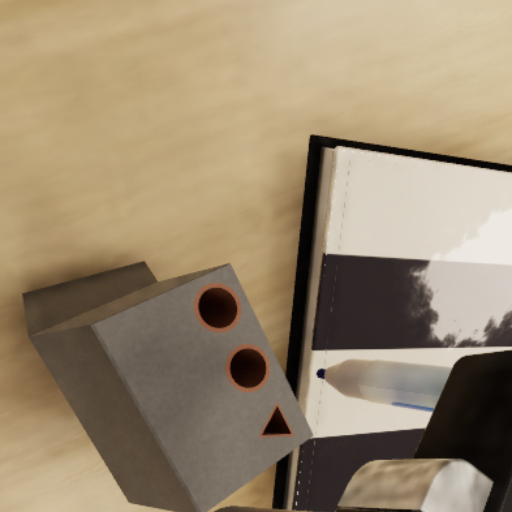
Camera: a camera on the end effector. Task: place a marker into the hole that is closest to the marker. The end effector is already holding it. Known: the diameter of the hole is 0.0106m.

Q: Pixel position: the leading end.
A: (319, 373)
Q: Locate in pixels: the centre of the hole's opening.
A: (248, 368)
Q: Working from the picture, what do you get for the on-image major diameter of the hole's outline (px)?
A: 40
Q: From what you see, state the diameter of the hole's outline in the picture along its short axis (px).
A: 36
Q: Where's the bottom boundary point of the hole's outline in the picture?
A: (249, 387)
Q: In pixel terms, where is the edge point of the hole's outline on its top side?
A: (247, 348)
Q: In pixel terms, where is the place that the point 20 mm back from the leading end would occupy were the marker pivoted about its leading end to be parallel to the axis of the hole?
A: (372, 370)
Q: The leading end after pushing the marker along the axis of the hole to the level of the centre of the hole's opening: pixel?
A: (248, 377)
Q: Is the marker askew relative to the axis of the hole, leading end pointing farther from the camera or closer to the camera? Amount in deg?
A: 2 deg farther
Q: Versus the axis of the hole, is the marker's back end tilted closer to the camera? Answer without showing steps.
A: Yes
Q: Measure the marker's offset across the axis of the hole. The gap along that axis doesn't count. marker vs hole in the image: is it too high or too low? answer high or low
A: low
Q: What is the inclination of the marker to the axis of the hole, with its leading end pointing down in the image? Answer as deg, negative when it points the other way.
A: -6
